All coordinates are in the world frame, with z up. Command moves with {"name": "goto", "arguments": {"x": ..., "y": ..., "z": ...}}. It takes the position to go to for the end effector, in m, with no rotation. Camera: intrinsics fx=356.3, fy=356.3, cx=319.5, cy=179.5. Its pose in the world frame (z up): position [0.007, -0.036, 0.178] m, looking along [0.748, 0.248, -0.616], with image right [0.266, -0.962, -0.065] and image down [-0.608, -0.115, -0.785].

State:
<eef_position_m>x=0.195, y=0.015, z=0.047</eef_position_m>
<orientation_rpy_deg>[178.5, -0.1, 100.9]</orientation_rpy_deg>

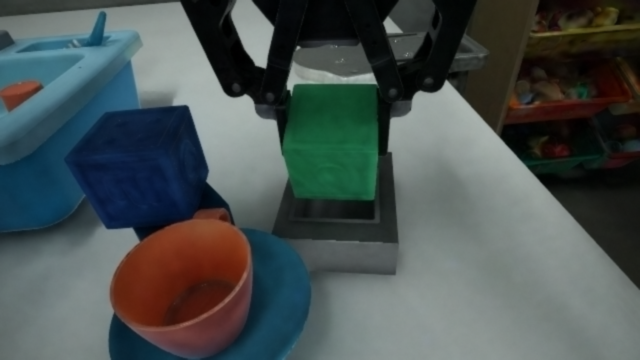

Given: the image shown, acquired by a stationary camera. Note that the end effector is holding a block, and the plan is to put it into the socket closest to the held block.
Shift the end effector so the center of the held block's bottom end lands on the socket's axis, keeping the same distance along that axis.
{"name": "goto", "arguments": {"x": 0.194, "y": 0.016, "z": 0.047}}
